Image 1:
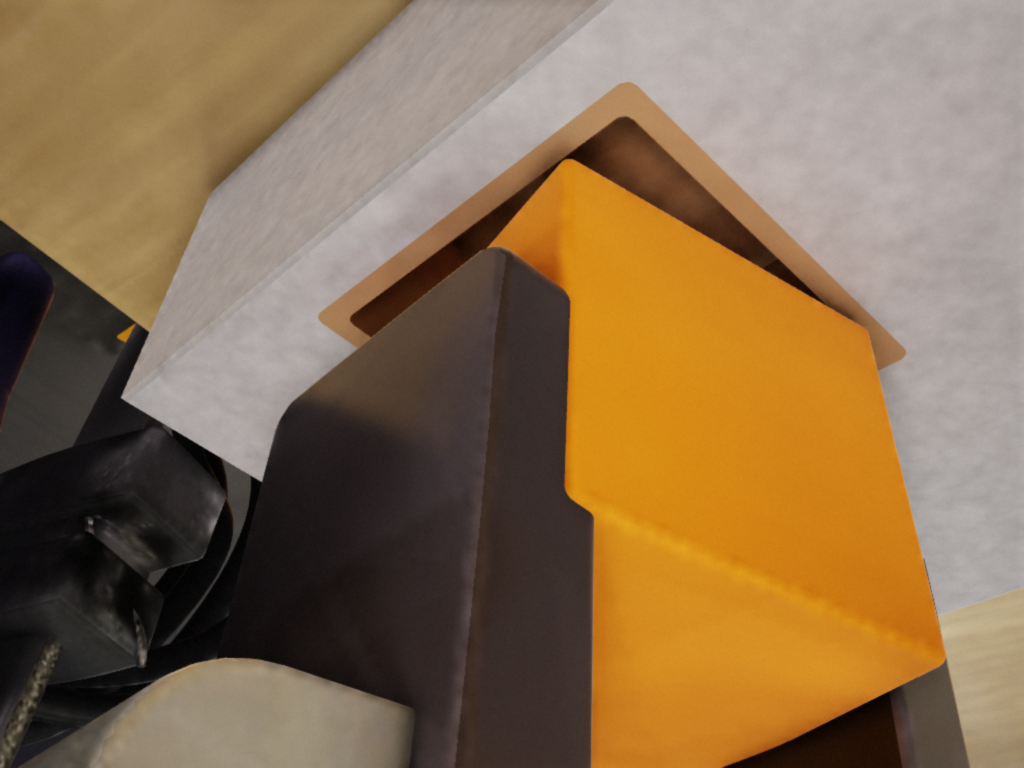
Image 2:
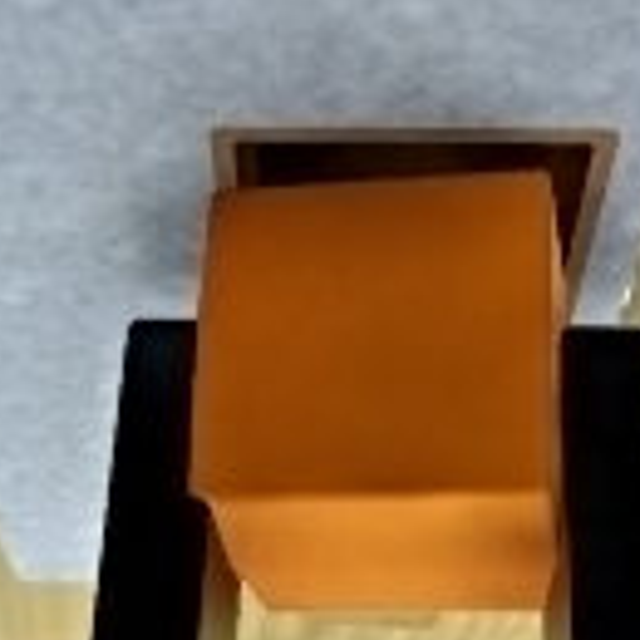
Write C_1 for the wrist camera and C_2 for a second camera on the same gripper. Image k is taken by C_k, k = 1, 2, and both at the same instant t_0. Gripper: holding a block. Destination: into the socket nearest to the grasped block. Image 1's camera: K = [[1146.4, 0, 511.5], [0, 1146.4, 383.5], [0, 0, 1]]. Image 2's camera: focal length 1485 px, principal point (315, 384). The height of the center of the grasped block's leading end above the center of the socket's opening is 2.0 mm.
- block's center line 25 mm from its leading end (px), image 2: (390, 551)
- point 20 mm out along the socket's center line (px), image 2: (407, 462)
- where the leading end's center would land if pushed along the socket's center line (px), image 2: (402, 244)
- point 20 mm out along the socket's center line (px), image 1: (591, 567)
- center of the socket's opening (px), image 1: (606, 335)

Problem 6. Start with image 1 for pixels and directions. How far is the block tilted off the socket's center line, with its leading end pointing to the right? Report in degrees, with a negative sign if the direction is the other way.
-3.6
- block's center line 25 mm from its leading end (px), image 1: (615, 673)
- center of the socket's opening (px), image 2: (406, 244)

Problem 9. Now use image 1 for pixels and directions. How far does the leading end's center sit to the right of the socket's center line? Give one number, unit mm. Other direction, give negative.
0.2

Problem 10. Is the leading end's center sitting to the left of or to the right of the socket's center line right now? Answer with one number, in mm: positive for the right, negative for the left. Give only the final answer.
0.2

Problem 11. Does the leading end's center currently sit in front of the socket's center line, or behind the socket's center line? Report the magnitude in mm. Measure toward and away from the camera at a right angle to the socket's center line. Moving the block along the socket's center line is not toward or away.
behind, 0.3 mm

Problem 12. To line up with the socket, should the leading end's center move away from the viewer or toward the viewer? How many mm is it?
toward, 0.3 mm
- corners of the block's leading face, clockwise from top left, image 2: (208, 186), (549, 164), (571, 331), (286, 343)
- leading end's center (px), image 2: (402, 264)
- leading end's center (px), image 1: (607, 358)

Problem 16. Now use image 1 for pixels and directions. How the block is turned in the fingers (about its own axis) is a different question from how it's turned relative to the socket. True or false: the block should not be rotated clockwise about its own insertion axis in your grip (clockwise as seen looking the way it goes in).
False
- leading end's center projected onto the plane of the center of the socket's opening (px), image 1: (608, 338)

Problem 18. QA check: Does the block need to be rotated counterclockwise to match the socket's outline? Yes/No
No

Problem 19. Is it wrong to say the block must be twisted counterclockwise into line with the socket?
Yes

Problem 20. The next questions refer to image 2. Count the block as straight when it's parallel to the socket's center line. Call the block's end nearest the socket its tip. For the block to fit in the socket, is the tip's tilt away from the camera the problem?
No
